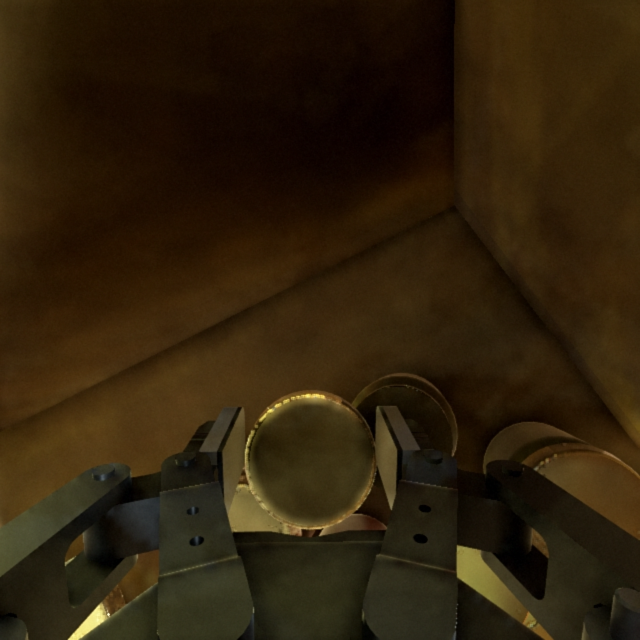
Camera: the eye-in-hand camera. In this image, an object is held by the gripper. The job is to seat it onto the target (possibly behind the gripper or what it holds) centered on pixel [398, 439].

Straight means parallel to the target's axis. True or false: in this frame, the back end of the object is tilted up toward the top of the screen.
True
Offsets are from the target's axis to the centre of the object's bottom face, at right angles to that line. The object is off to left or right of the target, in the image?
Left
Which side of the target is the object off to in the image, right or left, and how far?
Left, 33.7 mm
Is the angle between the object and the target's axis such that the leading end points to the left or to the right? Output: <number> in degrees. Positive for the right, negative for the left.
-13
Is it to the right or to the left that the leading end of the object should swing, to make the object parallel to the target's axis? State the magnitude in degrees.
right, 13 degrees
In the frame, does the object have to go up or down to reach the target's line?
It has to go up in the frame.
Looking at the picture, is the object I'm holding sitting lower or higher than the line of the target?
lower
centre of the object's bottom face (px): [311, 455]
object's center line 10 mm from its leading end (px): [310, 459]
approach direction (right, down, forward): [0.22, 0.09, 0.97]
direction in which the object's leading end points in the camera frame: [-0.01, 0.16, 0.99]
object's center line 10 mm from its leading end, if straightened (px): [304, 461]
